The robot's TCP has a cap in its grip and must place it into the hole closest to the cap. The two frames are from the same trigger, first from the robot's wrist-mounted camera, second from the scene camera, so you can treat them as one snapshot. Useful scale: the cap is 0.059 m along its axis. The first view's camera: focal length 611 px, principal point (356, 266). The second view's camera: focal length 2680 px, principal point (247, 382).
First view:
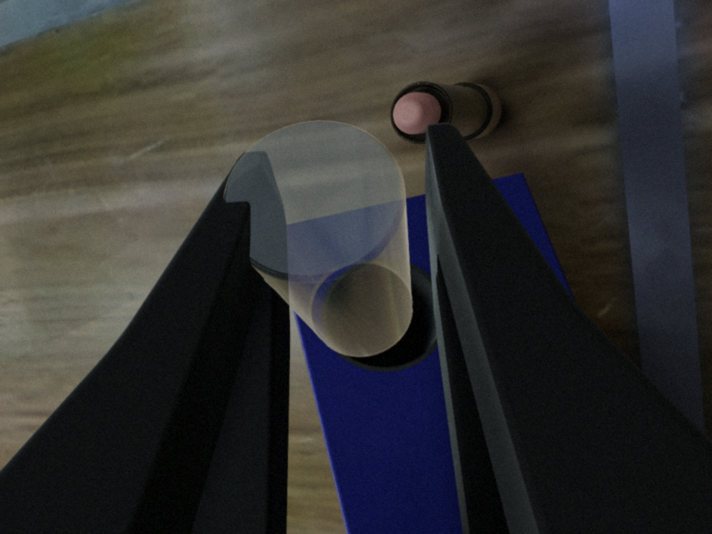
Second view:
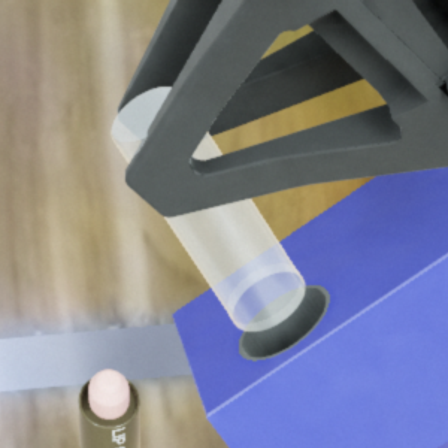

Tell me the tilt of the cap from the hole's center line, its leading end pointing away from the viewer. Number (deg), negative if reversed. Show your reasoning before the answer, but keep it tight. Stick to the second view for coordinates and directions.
Leading end at (269, 301)
50 mm back along its center line: (165, 143)
If it were straight, that would be at (149, 138)
The difference has a component of 11.4 px toward the viewer
At about 1.56 px/mm, that's 11.4 / 1.56 = 7.3 mm
Its rear end leans asin(7.3 / 50) = 8° that way, so its leading end points away from the viewer
So: 8
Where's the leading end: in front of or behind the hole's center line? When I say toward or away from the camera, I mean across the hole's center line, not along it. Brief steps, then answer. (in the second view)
The second view: leading end at (269, 301), hole at (284, 322)
The first view: leading end at (361, 309), hole at (384, 313)
Let g be the gap along the axis, d the offset away from the second view's camera, and s the offset to the right in the second view
s ≈ 0.1 mm
In the second view it looks 6.0 mm out along the axis: 0.91 g + 0.42 d = 6.0
In the first view it looks -4.6 mm across the axis (right is positive): 0.81 d + 0.59 s = -4.6
Solving: g = 9.2 mm, d = -5.8 mm
So: in front
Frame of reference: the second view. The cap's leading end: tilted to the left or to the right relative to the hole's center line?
left
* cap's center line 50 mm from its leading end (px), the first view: (329, 222)
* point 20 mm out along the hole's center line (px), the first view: (393, 281)
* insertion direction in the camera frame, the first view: [-0.04, 0.36, 0.93]
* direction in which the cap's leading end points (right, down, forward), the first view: [0.09, 0.27, 0.96]
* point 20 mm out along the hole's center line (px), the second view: (238, 259)
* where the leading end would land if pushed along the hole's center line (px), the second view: (290, 330)
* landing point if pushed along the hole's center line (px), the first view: (359, 322)
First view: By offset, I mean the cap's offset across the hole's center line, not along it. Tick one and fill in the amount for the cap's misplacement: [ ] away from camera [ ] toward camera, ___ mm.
Toward camera, 3.1 mm
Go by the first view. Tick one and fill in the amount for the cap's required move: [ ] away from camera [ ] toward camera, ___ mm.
Away from camera, 3.1 mm
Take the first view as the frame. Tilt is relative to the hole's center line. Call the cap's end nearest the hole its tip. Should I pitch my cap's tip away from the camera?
No.
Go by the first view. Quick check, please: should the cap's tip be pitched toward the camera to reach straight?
Yes
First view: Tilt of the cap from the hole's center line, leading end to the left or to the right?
right
